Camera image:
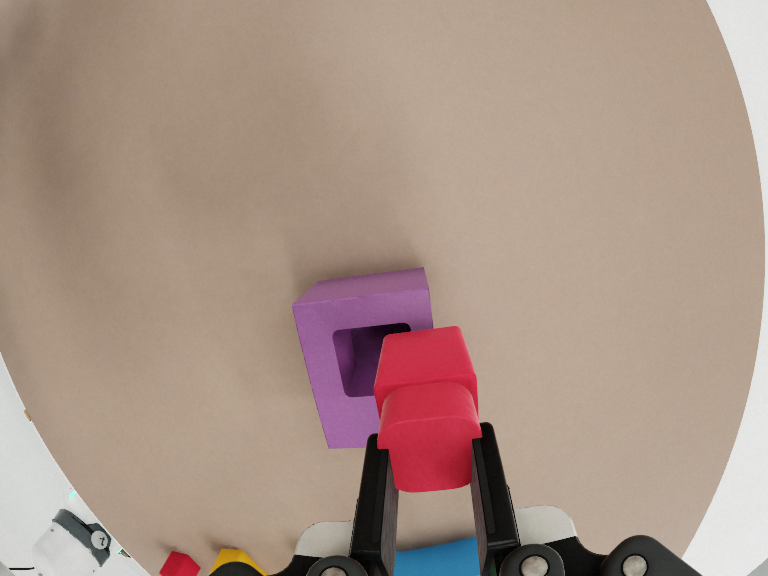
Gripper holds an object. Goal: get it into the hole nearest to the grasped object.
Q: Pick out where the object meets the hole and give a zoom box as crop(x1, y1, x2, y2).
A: crop(270, 270, 550, 550)
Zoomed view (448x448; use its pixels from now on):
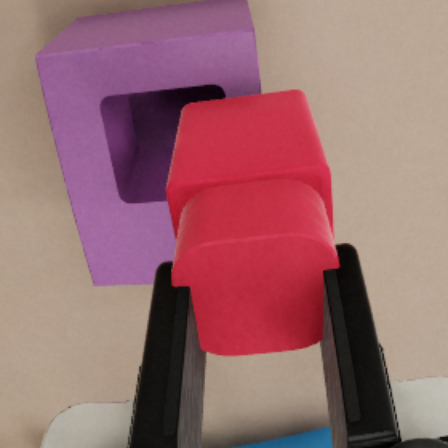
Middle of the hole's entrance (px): (169, 147)
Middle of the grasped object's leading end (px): (250, 152)
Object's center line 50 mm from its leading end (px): (257, 281)
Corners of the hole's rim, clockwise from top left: (97, 96), (223, 82), (237, 194), (120, 204)
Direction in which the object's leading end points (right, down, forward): [0.08, -0.23, 0.97]
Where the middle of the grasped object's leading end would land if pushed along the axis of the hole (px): (249, 149)

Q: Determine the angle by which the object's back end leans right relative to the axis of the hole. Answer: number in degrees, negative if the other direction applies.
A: -1

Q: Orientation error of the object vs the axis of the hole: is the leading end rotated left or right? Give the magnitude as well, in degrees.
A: Right, 1 deg

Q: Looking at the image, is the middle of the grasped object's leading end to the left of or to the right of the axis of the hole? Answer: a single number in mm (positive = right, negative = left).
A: 20.2

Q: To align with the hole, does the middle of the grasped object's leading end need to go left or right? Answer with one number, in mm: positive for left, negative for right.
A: 20.2

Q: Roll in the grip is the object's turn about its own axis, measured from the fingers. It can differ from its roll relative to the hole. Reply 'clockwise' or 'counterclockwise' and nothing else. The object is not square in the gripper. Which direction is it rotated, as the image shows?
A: counterclockwise

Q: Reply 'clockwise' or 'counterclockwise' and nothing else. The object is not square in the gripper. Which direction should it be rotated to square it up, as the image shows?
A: clockwise

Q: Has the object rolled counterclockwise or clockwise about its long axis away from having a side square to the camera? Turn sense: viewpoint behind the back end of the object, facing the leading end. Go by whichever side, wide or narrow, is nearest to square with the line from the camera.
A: Counterclockwise

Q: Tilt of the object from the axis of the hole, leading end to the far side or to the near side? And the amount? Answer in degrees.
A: 0 deg
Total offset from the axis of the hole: 20.3 mm
